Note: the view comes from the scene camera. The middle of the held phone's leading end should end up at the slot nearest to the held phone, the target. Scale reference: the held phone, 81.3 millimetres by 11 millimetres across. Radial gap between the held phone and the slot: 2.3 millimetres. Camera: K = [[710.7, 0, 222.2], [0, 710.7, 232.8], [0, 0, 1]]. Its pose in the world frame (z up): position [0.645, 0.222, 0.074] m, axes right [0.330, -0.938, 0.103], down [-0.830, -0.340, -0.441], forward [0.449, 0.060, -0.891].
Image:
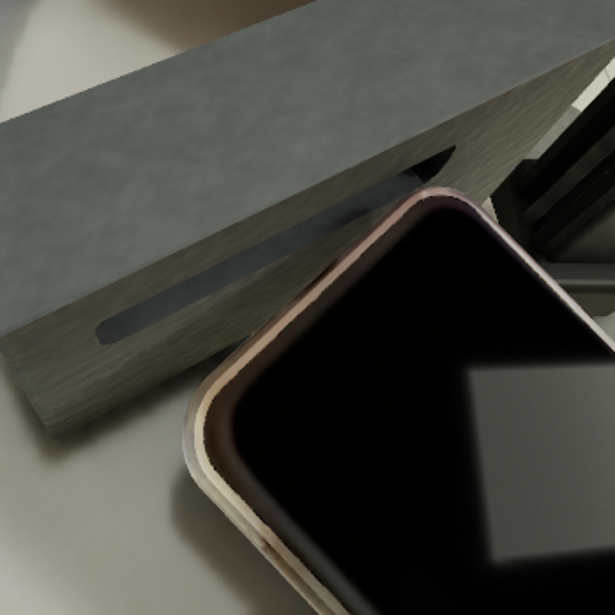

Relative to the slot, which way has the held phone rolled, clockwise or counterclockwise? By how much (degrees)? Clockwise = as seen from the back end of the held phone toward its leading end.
0°

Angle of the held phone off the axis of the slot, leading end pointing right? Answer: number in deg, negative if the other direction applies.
-10

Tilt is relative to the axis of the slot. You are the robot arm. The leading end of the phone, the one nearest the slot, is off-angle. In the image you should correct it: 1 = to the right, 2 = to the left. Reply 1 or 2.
1

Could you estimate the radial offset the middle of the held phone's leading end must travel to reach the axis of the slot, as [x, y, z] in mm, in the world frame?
[2.1, -1.8, -1.1]

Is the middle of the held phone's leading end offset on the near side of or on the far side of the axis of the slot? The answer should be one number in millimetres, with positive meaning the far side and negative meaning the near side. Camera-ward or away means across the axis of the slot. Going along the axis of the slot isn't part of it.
-2.0

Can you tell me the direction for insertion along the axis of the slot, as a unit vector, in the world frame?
[0.64, 0.77, 0.00]

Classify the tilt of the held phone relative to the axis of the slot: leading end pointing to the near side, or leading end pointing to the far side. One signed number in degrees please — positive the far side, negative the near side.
-12

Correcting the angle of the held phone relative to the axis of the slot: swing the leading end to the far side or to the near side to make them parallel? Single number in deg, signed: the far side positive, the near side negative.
12
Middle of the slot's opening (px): (287, 242)
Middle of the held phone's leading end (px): (304, 285)
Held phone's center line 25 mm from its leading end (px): (395, 380)
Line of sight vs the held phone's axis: 90°
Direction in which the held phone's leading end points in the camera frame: [-0.68, -0.72, 0.14]
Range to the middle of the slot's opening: 14.5 cm
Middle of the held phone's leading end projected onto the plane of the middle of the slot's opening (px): (277, 245)
